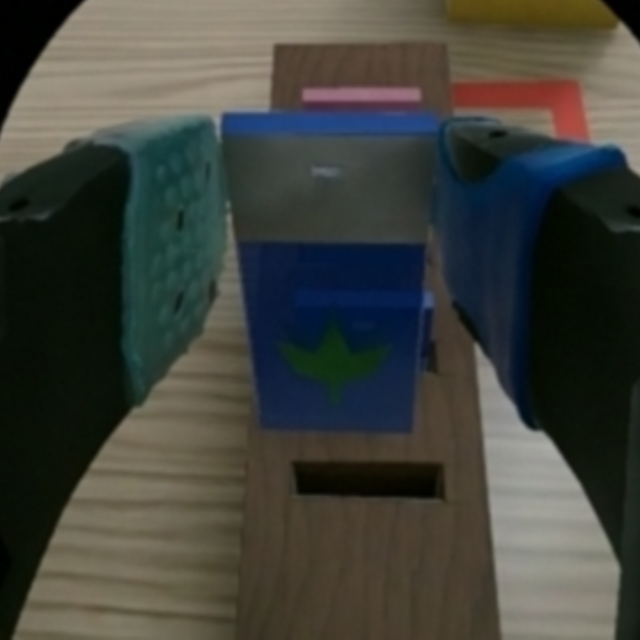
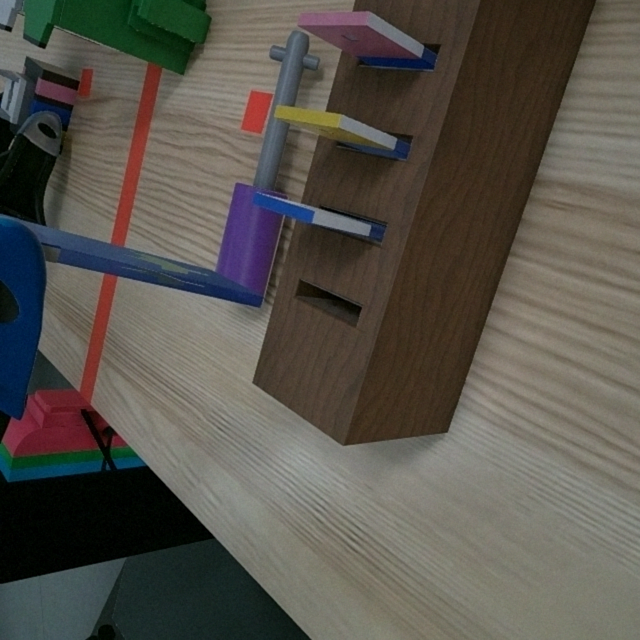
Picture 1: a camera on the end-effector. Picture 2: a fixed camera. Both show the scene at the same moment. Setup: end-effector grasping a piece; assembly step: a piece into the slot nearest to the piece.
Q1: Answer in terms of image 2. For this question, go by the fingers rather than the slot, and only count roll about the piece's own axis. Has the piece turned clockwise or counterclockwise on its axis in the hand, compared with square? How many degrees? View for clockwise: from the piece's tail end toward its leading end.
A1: clockwise, 1 degree

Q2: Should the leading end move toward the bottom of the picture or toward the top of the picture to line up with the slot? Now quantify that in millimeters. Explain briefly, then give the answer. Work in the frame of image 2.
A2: Leading end at [234, 288], slot at [325, 300]
Gap along the axis ≈ 30.3 mm
Pushed straight in, it lands at [314, 297]
Its miss has a component of 2.2 px toward the top of the picture
Scale that way ≈ 3.28 px/mm
Offset = 2.2 / 3.28 = 0.7 mm
Answer: down, 0.7 mm

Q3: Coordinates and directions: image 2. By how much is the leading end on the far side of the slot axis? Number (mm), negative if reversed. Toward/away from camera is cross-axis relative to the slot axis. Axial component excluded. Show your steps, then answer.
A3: Image 2: leading end at [234, 288], slot at [325, 300]
Image 1: leading end at [336, 423], slot at [365, 480]
Let g be the gap along the axis, d the offset away from image 2's camera, and s the offset downward in image 2
s ≈ -0.7 mm
In image 2 it looks 25.0 mm out along the axis: 0.71 g + 0.71 d = 25.0
In image 1 it looks -4.9 mm across the axis (right is positive): -0.97 d + 0.24 s = -4.9
Solving: g = 30.3 mm, d = 4.9 mm
Answer: 4.9

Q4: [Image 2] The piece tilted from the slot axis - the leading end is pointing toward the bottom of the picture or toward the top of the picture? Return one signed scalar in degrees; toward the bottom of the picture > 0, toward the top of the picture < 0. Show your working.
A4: Leading end at [234, 288]
50 mm back along its center line: [54, 244]
If it were straight, that would be at [48, 266]
The difference has a component of 22.8 px toward the top of the picture
At about 4.66 px/mm, that's 22.8 / 4.66 = 4.9 mm
Its tail end leans asin(4.9 / 50) = 6° that way, so its leading end points toward the bottom of the picture
Answer: 6

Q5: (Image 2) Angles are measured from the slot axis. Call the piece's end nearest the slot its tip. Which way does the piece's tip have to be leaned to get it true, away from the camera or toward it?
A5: Toward

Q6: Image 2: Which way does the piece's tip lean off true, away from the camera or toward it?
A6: Away

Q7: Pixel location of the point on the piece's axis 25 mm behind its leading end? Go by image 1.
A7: [334, 345]

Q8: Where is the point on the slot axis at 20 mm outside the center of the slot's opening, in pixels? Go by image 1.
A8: [365, 443]

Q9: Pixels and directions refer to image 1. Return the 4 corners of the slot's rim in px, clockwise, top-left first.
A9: [290, 460], [441, 464], [443, 501], [289, 496]

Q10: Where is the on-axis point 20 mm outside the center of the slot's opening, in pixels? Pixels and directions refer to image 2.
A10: [275, 295]

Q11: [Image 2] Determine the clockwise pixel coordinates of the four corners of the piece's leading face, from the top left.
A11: [211, 269], [264, 296], [260, 308], [207, 280]

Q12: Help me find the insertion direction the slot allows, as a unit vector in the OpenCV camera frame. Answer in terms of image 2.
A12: [0.71, 0.06, 0.70]

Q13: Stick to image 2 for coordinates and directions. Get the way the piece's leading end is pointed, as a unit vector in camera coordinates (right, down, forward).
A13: [0.67, 0.15, 0.72]

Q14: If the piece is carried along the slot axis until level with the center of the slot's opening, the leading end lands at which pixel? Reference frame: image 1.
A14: [339, 482]
